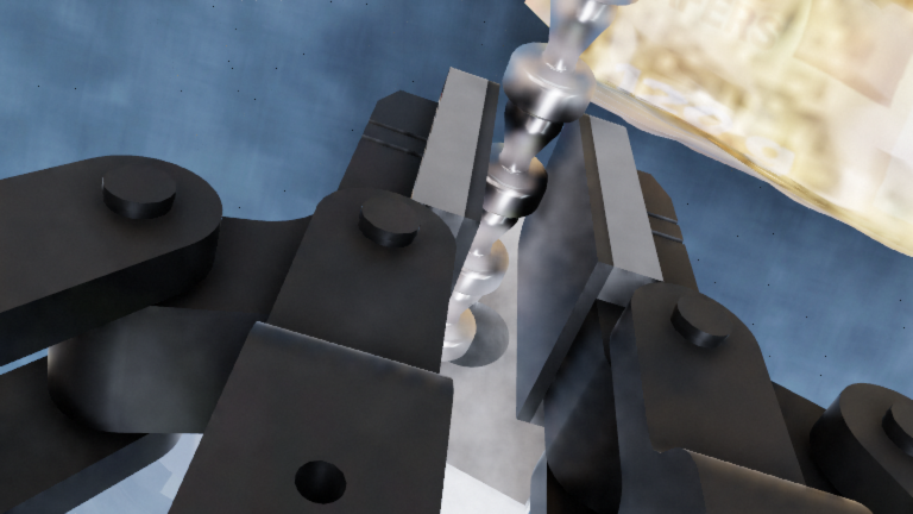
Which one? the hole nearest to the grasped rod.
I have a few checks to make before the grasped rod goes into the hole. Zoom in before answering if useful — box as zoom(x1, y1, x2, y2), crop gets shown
zoom(240, 144, 610, 514)
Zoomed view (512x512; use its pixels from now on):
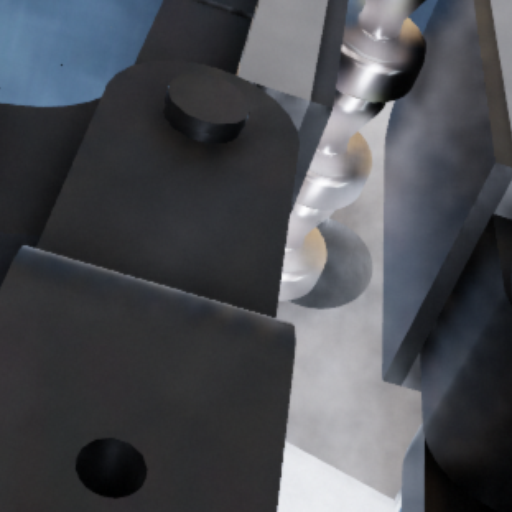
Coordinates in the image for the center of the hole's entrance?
x=315, y=260
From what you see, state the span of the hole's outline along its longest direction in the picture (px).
117 px
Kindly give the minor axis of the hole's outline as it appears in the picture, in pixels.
91 px
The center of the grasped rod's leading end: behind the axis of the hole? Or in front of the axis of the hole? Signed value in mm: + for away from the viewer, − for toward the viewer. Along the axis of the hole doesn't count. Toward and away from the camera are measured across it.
-4.3
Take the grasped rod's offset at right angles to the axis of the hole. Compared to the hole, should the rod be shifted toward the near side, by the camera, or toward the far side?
Toward the far side, 4.3 mm.
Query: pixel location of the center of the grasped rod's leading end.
x=272, y=266
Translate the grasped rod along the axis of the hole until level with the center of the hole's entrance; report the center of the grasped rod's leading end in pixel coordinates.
x=269, y=279
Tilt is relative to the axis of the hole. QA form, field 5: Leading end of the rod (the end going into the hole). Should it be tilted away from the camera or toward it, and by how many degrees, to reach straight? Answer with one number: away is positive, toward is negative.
4°
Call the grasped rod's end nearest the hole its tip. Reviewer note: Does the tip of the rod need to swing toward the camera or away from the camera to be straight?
The tip needs to swing 4° away from the camera.
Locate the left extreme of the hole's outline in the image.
x=258, y=247
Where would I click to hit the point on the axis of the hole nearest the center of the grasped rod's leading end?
x=318, y=247
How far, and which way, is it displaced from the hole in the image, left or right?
4.9 mm left
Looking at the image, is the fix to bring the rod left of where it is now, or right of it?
The fix is to bring it right.
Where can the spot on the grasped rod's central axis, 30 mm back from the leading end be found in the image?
x=355, y=78
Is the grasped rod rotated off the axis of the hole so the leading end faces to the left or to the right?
left
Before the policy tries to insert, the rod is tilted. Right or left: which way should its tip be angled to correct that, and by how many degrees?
Right, 8 degrees
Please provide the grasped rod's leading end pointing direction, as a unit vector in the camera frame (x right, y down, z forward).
[-0.29, 0.69, 0.66]
